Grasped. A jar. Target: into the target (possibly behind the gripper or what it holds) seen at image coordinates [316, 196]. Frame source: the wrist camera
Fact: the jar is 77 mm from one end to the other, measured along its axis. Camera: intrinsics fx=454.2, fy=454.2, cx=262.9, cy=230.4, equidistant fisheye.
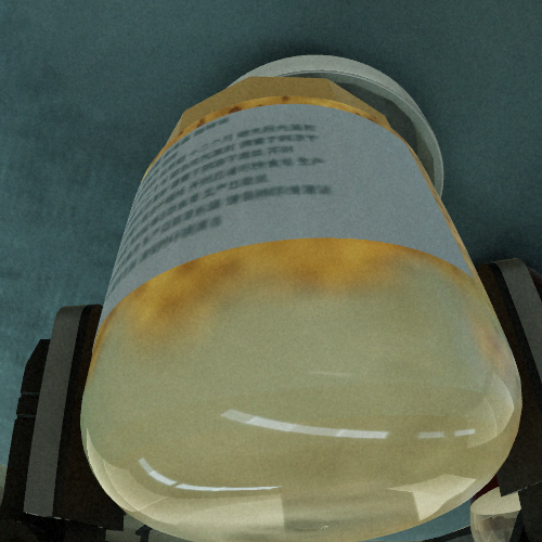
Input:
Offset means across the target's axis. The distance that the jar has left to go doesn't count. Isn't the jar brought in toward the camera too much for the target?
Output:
Yes
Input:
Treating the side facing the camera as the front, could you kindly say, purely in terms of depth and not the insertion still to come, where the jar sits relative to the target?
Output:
In front of it
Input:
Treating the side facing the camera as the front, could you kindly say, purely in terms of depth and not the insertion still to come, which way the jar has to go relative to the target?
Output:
Toward the back
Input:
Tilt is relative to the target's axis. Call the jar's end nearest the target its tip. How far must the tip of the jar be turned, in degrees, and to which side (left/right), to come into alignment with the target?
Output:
4 degrees, right
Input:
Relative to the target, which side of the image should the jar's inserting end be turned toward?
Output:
Right
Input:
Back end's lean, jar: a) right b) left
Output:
a
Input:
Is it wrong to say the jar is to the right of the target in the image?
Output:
Yes
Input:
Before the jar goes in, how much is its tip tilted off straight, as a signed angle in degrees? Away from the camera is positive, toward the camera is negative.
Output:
-2°
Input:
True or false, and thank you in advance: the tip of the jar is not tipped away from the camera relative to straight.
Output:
True
